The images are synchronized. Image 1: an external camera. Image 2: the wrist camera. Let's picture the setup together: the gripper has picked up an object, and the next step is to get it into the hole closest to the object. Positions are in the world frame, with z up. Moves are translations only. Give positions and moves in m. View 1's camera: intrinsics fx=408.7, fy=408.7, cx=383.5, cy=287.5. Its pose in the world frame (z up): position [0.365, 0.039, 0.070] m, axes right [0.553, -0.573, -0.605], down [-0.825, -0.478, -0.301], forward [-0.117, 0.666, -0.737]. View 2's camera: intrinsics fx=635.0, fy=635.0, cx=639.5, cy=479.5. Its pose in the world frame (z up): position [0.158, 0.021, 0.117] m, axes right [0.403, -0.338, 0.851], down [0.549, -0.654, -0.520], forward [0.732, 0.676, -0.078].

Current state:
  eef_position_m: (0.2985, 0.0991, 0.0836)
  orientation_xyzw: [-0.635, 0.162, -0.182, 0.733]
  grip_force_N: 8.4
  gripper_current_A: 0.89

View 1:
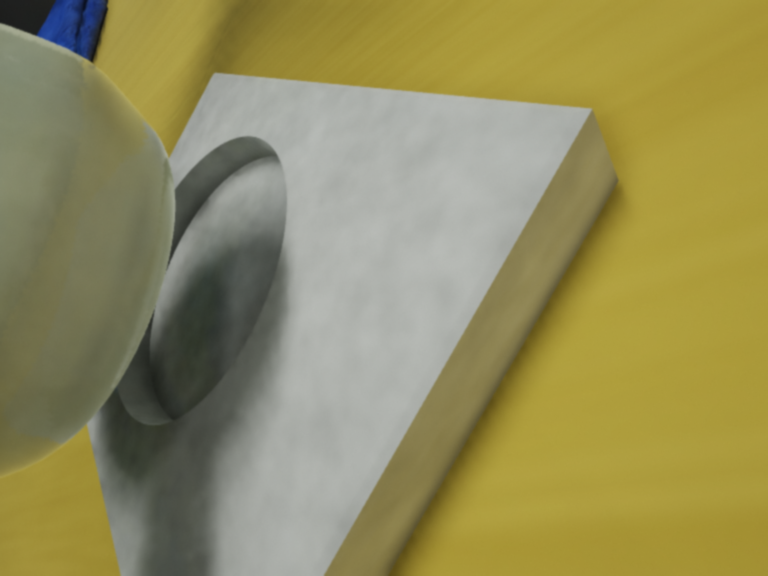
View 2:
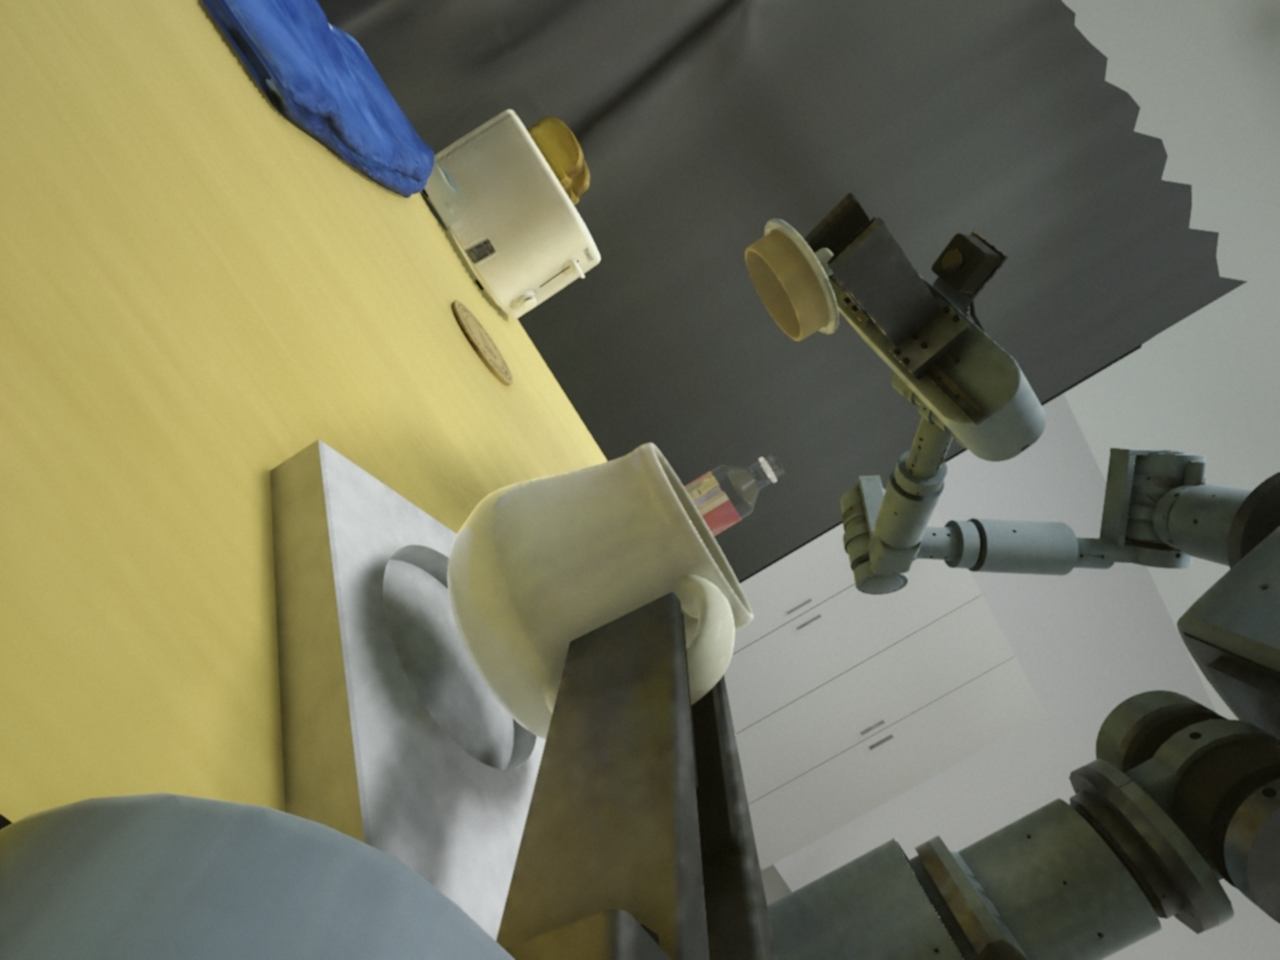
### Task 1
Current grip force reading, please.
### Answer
8.4 N

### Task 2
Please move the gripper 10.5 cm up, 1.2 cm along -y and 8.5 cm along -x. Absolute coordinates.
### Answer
(0.2135, 0.0871, 0.1886)

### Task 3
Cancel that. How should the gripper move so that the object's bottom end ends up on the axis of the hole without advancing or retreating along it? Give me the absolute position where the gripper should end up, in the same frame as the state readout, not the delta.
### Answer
(0.3058, 0.1096, 0.0836)
